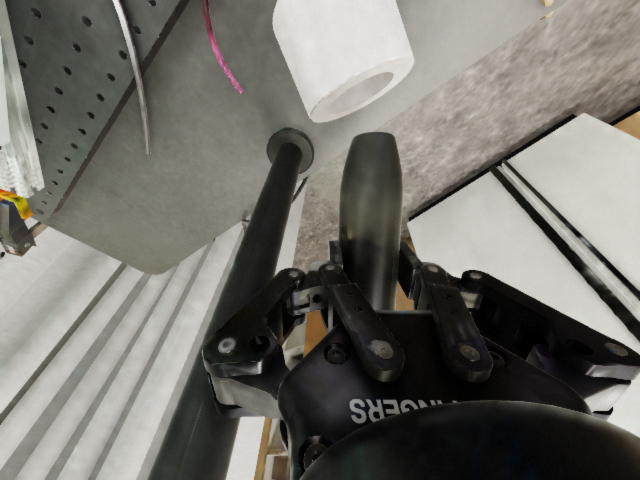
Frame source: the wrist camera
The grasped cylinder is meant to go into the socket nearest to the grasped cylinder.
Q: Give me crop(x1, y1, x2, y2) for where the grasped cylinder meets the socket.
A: crop(180, 10, 550, 380)
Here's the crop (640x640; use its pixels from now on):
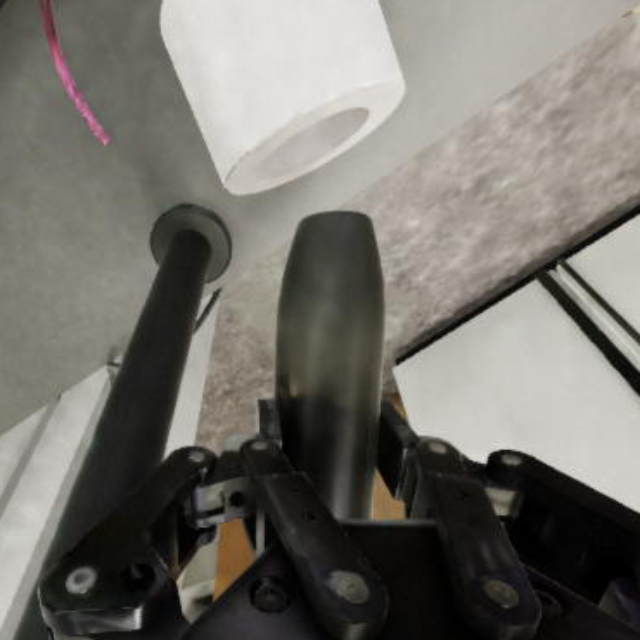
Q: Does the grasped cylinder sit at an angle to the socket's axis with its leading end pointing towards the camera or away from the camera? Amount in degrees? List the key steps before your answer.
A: If it were straight, the grasped cylinder would be seen about 84° from end-on
It's seen about 77° from end-on
Its tail end leans 84 - 77 = 7° towards the camera, so its leading end points away from the camera
Answer: Away, 7°
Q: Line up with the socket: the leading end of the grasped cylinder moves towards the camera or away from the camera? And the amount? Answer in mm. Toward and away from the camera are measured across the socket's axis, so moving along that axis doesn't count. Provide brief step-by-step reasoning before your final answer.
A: Leading end at (334, 218), socket at (310, 147)
Gap along the axis ≈ 25.3 mm
Pushed straight in, it lands at (307, 145)
Its miss has a component of 3.2 px towards the camera
Scale that way ≈ 0.83 px/mm
Offset = 3.2 / 0.83 = 3.9 mm
Answer: Away, 3.9 mm
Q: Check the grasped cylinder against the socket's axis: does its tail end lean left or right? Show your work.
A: Leading end at (334, 218)
50 mm back along its center line: (327, 361)
If it were straight, that would be at (383, 350)
The difference has a component of 54.9 px left
At about 2.81 px/mm, that's 54.9 / 2.81 = 19.5 mm
Its tail end leans asin(19.5 / 50) = 23° that way, so its leading end points right
Answer: Left
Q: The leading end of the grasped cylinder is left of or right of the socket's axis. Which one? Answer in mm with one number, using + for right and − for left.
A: -0.7
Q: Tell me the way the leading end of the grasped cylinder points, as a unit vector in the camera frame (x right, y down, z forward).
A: [0.01, -0.98, -0.17]
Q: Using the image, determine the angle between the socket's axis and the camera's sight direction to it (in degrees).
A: 75°
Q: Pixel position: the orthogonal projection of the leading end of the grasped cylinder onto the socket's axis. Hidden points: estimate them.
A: (336, 218)
